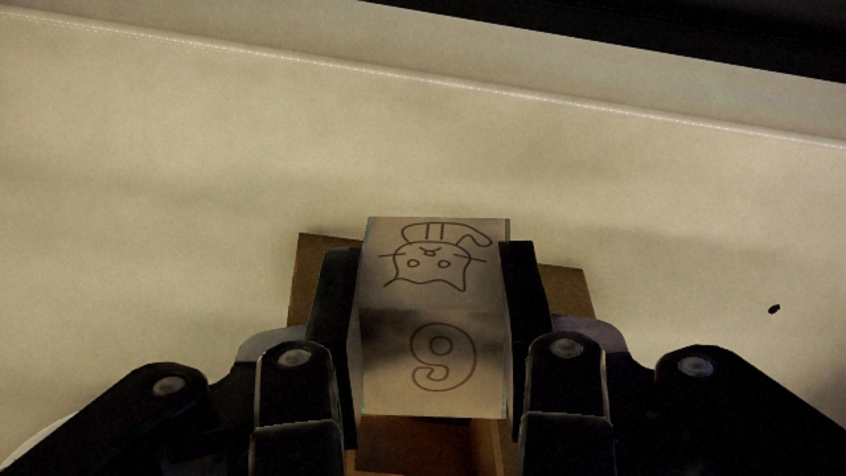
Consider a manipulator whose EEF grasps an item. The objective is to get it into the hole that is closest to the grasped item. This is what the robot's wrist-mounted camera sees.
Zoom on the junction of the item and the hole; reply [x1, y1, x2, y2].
[290, 166, 600, 476]
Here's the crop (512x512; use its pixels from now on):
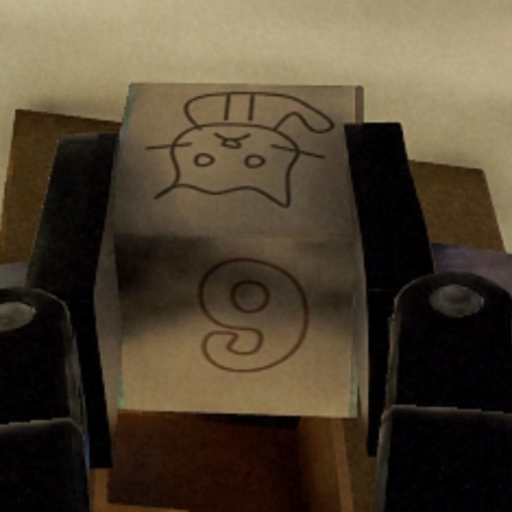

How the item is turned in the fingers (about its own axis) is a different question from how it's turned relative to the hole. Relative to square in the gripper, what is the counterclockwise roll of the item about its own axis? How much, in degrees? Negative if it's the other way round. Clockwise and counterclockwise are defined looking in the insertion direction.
-5

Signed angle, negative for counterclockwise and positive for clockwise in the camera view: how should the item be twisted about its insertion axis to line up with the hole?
-6°

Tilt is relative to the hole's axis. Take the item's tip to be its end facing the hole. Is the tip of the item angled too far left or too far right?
Too far right

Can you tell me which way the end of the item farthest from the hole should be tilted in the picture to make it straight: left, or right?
Right

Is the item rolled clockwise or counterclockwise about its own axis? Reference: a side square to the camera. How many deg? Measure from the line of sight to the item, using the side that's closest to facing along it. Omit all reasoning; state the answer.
5 degrees clockwise
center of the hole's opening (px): (221, 422)
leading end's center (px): (243, 331)
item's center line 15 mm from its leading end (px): (241, 245)
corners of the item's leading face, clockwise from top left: (144, 252), (357, 257), (357, 420), (117, 412)
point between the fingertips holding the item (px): (230, 203)
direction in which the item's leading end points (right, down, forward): [0.03, 0.80, 0.60]

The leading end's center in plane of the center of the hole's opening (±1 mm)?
no
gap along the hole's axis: 17.7 mm
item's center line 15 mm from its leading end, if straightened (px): (267, 247)
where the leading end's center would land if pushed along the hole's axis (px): (218, 421)
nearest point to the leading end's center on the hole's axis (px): (247, 332)
